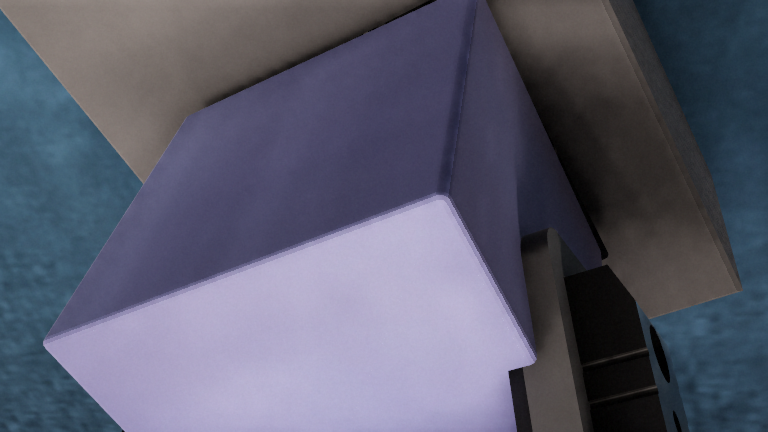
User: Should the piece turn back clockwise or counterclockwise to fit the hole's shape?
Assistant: counterclockwise
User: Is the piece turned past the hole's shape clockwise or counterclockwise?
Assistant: clockwise
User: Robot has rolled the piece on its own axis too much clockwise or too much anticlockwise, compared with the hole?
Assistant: clockwise
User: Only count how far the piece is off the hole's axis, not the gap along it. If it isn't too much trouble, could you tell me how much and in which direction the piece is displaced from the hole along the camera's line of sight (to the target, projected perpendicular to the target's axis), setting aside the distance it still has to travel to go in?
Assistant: 3.5 mm toward the camera
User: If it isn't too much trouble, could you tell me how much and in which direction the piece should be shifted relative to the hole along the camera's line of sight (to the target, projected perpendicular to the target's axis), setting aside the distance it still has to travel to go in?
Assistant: 3.5 mm away from the camera
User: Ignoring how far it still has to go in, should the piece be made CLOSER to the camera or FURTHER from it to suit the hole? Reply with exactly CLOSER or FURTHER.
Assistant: FURTHER
